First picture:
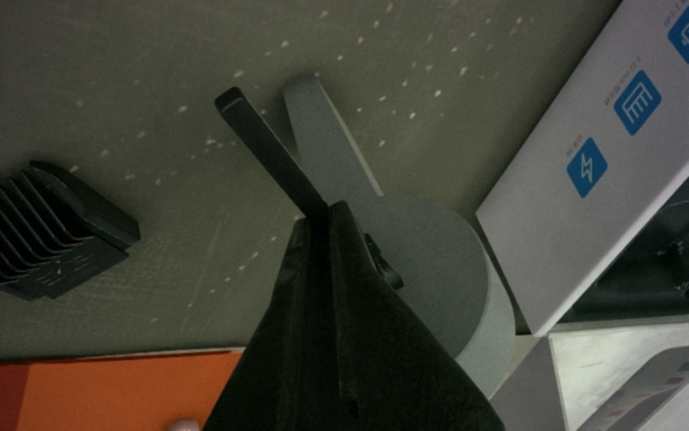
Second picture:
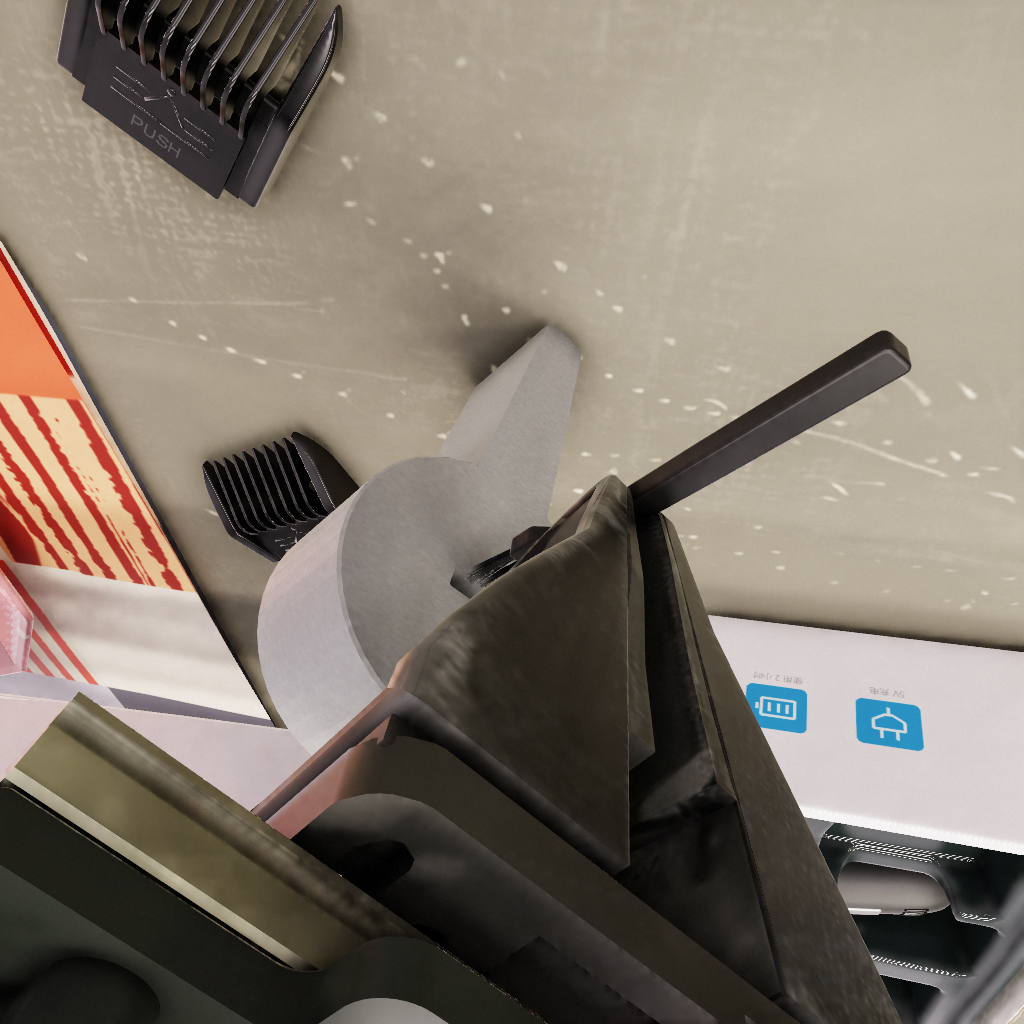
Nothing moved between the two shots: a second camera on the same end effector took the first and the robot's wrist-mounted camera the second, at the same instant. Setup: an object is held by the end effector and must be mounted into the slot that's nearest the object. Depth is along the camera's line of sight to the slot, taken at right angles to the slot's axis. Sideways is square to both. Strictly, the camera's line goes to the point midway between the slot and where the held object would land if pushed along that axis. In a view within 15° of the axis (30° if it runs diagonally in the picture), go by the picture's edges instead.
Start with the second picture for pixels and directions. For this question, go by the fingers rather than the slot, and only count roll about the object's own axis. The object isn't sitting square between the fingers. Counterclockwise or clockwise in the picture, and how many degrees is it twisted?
Counterclockwise, 17°

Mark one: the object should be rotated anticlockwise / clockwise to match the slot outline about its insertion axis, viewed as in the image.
clockwise

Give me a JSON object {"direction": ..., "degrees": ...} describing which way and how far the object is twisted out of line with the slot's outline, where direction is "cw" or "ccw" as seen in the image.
{"direction": "ccw", "degrees": 10}
